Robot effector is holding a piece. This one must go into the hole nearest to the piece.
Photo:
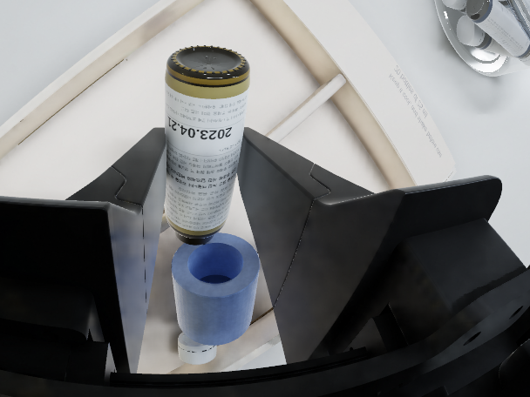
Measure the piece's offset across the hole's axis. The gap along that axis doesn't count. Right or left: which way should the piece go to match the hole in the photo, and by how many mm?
Right, 8 mm
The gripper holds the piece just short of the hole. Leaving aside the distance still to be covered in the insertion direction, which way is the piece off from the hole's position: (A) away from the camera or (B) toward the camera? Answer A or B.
B
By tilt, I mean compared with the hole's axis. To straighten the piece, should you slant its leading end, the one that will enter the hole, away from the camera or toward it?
toward
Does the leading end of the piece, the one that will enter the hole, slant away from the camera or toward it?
away
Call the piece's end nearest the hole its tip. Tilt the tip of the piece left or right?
Right
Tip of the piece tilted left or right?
Left
